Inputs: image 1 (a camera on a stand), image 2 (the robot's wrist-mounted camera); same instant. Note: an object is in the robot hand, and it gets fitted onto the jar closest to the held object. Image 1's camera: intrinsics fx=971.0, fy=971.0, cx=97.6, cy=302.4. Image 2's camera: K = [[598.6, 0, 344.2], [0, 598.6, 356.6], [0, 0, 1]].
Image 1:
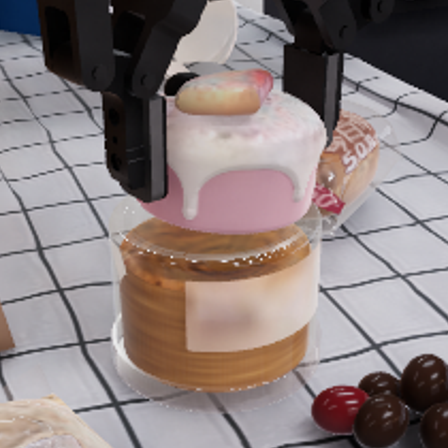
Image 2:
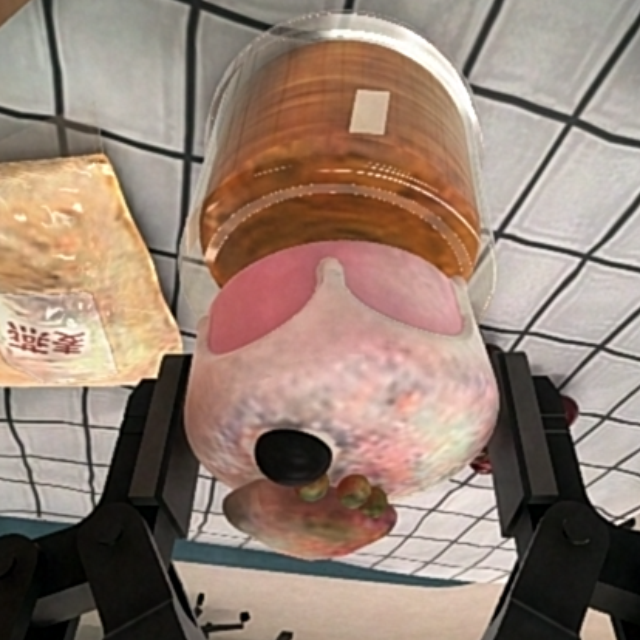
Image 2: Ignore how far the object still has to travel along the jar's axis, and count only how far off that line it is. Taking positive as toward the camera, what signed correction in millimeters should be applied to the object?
+4 mm
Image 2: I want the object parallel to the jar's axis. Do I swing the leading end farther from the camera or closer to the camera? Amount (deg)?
1° farther
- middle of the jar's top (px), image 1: (213, 213)
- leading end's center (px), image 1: (222, 201)
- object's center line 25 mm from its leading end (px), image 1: (227, 137)
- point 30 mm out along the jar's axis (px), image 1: (212, 139)
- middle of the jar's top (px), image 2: (337, 296)
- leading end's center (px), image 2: (340, 326)
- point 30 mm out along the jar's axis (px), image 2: (332, 393)
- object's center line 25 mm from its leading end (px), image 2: (347, 410)
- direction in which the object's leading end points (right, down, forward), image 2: [-0.07, -0.80, 0.59]
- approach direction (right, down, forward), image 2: [0.03, -0.80, 0.61]
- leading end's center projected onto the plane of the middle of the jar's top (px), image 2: (341, 307)
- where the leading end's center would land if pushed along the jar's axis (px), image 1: (222, 216)
